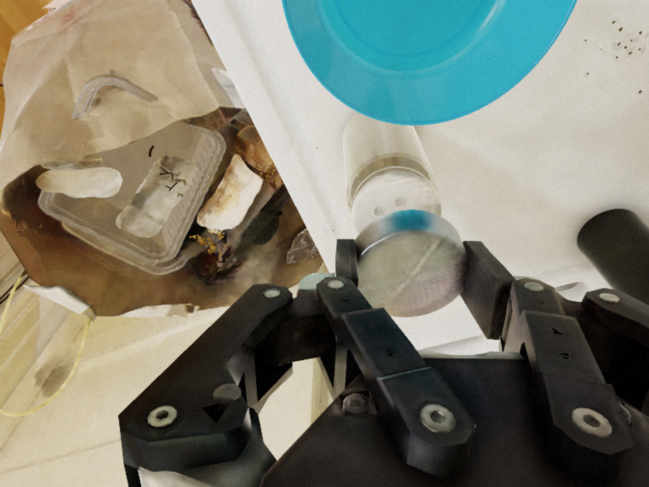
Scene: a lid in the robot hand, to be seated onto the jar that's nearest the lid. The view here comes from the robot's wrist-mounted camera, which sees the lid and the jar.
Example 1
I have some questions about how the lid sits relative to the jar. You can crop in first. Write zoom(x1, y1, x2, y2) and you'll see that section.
zoom(270, 110, 480, 320)
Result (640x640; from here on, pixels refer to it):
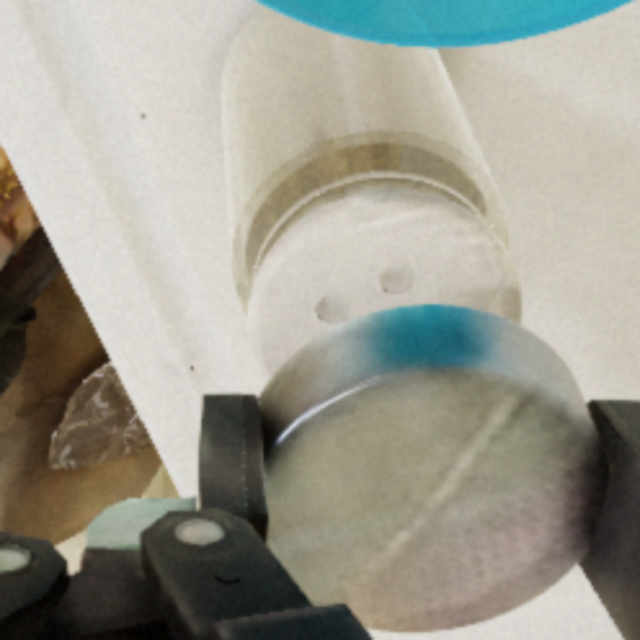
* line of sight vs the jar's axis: 34°
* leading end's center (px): [412, 442]
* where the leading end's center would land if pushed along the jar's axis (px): [394, 366]
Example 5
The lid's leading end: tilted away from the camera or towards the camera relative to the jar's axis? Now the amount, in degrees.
towards, 1°
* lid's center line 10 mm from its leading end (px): [423, 492]
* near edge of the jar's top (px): [358, 211]
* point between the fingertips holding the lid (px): [410, 458]
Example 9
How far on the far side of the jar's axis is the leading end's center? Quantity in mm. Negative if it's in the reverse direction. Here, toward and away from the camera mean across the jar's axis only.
7
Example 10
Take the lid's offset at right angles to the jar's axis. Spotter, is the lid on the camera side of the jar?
No
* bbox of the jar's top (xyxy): [250, 207, 524, 436]
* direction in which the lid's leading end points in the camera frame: [0.02, -0.61, 0.79]
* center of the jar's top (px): [385, 329]
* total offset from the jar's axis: 7 mm
